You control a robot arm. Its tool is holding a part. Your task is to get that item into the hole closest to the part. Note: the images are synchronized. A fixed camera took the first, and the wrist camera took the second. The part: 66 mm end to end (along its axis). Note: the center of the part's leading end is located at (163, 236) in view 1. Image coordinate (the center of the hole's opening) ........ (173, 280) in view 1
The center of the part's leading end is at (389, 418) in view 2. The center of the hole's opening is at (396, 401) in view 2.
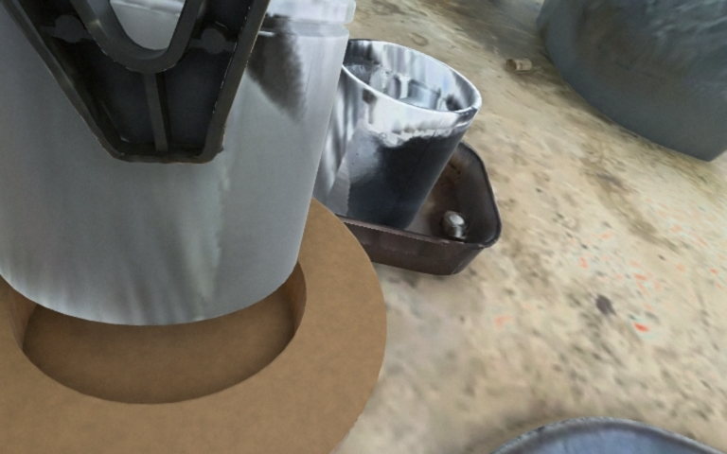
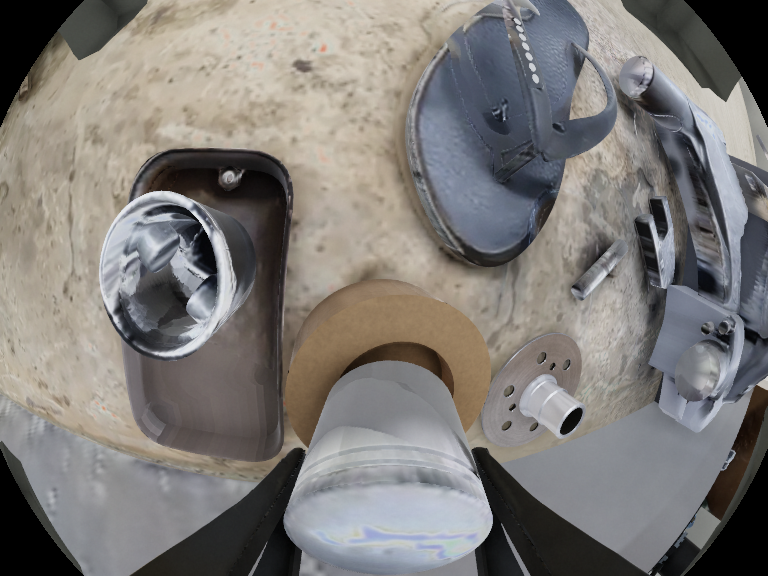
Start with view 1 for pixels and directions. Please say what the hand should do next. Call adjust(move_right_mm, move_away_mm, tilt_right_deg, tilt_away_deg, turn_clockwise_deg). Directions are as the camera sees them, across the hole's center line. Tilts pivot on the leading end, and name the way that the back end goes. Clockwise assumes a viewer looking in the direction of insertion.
adjust(2.3, -5.6, -1, -12, 0)
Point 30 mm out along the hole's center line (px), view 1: (176, 174)
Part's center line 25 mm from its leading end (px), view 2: (390, 458)
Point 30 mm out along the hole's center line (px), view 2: (415, 442)
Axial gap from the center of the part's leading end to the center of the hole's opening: 8.5 mm
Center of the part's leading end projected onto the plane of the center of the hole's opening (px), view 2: (385, 408)
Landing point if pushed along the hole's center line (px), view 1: (163, 262)
